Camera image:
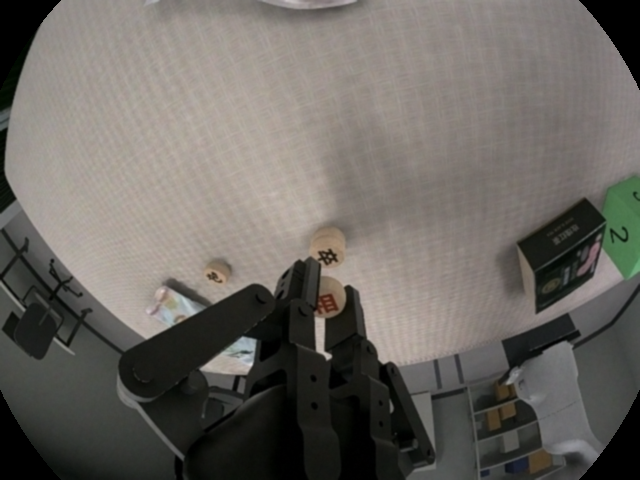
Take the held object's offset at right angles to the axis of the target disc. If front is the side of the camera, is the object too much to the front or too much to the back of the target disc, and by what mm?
Too much to the front, 4.4 mm.
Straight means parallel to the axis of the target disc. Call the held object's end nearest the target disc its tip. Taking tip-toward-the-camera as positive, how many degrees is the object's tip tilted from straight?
-11 degrees
